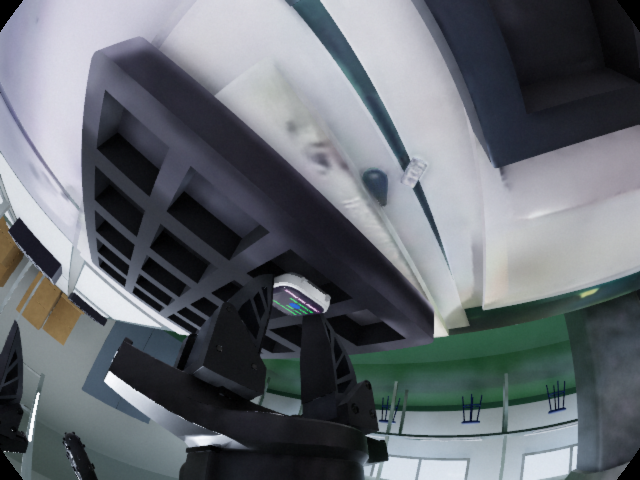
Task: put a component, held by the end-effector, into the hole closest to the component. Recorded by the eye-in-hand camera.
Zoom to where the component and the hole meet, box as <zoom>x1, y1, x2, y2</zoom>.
<zoom>240, 180, 410, 350</zoom>
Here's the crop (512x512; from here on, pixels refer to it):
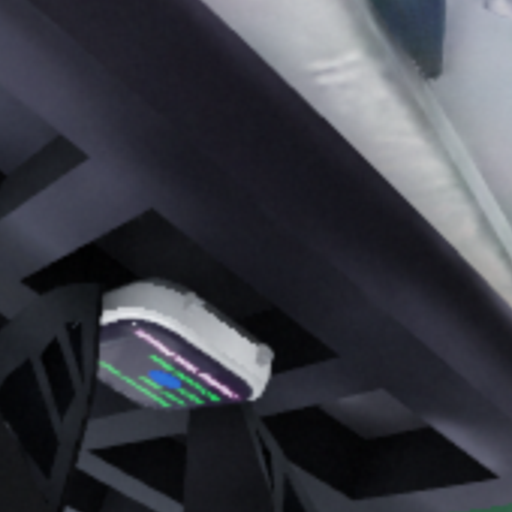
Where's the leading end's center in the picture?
[168, 325]
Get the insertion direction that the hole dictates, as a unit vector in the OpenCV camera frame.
[0.25, -0.72, 0.65]
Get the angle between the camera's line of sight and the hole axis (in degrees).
60°
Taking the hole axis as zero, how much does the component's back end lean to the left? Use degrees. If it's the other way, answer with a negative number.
2
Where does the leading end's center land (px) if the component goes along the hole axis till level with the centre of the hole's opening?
[174, 311]
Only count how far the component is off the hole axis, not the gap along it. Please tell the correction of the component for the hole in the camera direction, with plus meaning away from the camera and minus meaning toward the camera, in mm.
+3.5 mm
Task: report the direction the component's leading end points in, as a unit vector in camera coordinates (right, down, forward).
[0.31, -0.75, 0.58]
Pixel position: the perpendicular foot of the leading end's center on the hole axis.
[167, 333]
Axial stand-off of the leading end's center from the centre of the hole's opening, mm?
3.9 mm
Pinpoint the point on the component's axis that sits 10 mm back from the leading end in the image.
[152, 364]
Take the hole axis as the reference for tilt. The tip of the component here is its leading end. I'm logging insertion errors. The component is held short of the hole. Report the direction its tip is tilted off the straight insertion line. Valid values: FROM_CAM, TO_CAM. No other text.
TO_CAM
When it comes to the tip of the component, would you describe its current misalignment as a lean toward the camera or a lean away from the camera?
Toward
